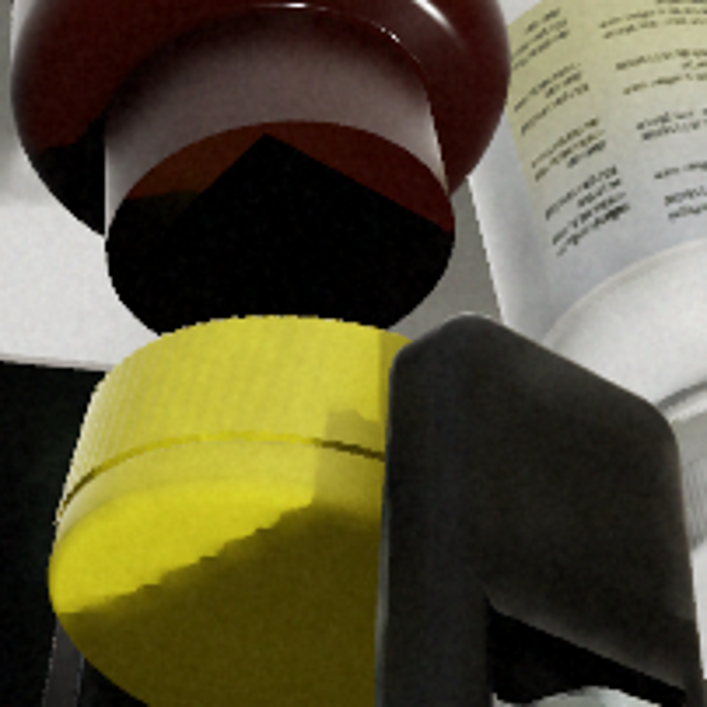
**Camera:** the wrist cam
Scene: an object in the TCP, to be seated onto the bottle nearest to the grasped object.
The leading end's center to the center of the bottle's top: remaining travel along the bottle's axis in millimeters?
24.1 mm

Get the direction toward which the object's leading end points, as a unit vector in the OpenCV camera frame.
[0.17, -0.63, 0.76]

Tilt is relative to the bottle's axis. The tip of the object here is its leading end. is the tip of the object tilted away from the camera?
no

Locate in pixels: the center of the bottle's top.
(281, 248)

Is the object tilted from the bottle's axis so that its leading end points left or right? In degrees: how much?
Right, 15 degrees

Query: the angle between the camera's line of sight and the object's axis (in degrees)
58 degrees

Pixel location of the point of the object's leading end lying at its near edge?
(310, 314)

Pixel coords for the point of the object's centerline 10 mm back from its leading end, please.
(310, 588)

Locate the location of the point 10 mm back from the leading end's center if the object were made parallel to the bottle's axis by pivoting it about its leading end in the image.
(345, 586)

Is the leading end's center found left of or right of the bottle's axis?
Right

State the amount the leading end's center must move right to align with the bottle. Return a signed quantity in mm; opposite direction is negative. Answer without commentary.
-1.9

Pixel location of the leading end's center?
(330, 472)

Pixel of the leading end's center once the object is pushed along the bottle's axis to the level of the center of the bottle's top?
(301, 245)
